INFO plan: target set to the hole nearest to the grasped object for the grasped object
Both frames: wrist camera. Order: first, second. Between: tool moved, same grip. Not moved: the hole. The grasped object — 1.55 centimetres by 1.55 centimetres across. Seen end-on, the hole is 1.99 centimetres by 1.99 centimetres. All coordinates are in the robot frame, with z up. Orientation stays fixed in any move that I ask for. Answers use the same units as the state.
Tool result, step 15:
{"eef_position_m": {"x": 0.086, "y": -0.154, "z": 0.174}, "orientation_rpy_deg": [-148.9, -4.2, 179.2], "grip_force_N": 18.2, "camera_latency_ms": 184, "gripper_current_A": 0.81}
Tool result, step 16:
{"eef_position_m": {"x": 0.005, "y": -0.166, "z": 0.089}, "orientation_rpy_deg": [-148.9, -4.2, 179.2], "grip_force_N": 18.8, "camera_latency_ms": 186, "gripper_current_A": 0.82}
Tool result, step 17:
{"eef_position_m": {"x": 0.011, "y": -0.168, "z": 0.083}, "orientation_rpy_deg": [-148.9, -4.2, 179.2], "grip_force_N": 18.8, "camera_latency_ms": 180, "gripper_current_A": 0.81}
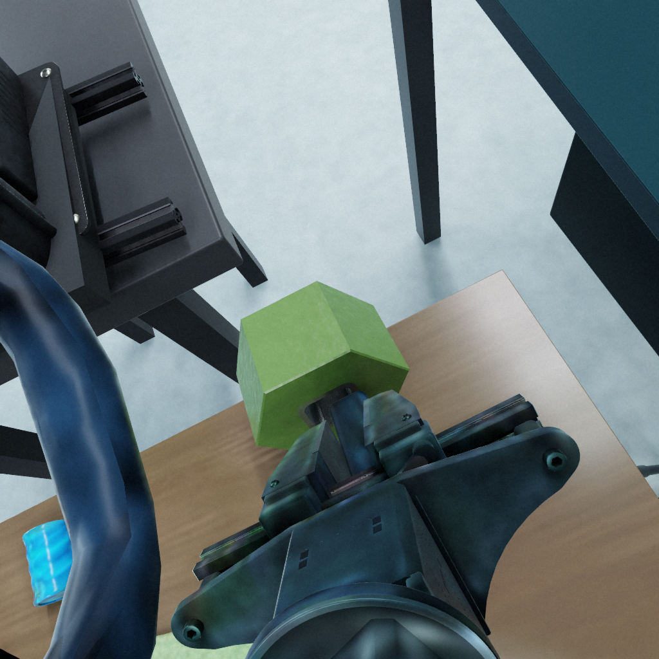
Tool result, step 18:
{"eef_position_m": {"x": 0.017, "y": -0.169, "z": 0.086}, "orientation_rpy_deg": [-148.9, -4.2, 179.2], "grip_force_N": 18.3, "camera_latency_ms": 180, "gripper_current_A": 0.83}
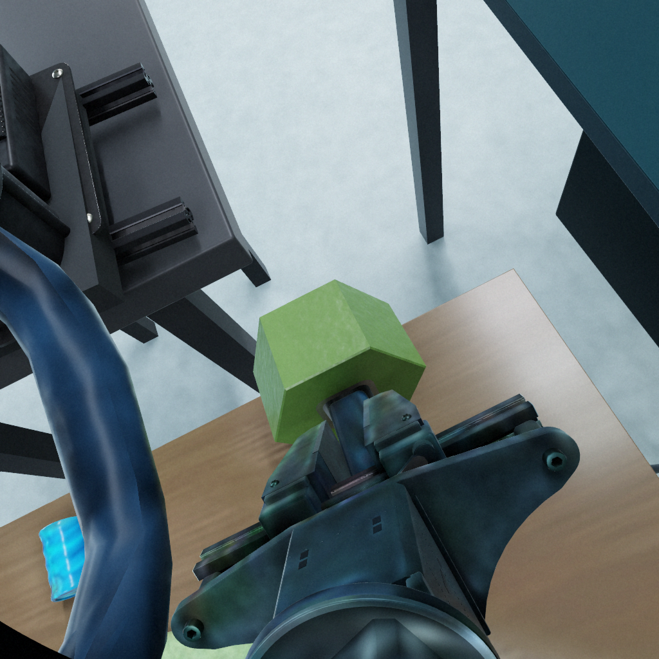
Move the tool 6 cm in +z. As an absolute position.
{"x": 0.017, "y": -0.169, "z": 0.146}
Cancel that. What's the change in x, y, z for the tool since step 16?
{"x": 0.012, "y": -0.003, "z": -0.003}
